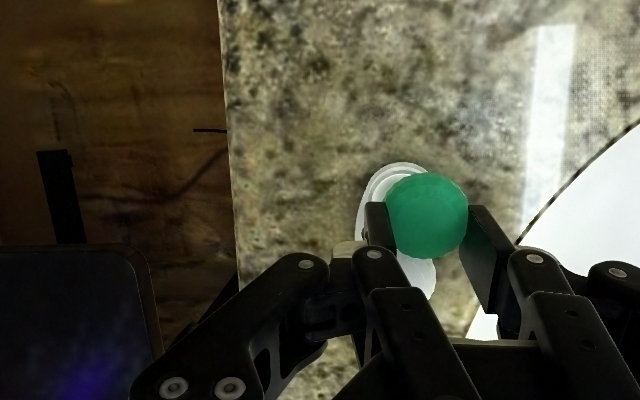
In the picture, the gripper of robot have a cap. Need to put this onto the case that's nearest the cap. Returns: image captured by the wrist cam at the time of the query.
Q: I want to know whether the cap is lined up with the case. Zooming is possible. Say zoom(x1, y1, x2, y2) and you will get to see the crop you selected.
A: zoom(350, 120, 530, 300)
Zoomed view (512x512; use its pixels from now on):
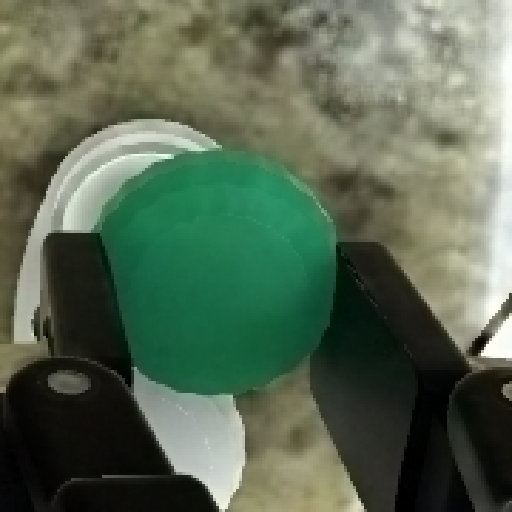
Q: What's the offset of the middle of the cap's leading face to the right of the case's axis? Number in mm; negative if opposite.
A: +7.1
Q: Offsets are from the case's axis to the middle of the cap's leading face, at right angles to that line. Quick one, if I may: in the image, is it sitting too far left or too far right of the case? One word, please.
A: right
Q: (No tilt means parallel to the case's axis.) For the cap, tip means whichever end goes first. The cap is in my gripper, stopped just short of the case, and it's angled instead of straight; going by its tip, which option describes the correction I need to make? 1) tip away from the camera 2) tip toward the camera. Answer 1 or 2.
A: 1
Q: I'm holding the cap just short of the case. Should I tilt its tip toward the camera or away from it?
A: Away from the camera.
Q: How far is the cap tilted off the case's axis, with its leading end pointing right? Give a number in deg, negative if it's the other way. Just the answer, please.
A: -0.8
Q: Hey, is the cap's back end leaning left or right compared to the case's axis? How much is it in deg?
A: 0.8° right
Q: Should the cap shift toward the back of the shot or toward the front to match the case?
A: Toward the front
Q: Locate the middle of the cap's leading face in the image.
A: (208, 264)
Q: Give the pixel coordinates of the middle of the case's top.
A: (148, 238)
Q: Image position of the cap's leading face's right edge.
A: (335, 242)
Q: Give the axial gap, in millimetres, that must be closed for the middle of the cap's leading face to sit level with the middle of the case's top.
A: 10.2 mm
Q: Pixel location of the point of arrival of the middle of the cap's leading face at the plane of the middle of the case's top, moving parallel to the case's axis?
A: (203, 243)
